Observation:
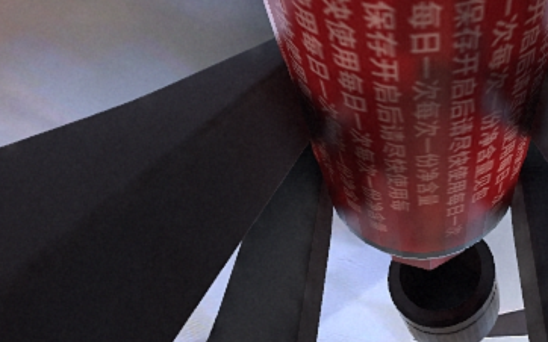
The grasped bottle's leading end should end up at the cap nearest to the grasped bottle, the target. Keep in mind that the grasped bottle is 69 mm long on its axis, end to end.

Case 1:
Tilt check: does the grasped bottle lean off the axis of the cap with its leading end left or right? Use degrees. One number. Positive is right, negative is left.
-7
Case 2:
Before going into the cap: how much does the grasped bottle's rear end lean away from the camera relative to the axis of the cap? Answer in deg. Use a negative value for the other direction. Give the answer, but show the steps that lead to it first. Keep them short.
If it were straight, the grasped bottle would be seen about 30° from end-on
It's seen about 23° from end-on
Its rear end leans 30 - 23 = 7° toward the camera, so its leading end points away from the camera
=> -7
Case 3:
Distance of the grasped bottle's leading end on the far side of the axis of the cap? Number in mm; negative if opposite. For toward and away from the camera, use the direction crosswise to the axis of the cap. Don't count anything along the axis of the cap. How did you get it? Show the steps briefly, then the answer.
Leading end at (424, 221), cap at (440, 269)
Gap along the axis ≈ 18.2 mm
Pushed straight in, it lands at (441, 270)
Its miss has a component of 1.9 px toward the camera
Scale that way ≈ 5.21 px/mm
Offset = 1.9 / 5.21 = 0.4 mm
=> -0.4
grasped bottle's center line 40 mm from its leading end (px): (420, 58)
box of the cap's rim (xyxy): [399, 231, 481, 310]
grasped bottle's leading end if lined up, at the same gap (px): (423, 219)
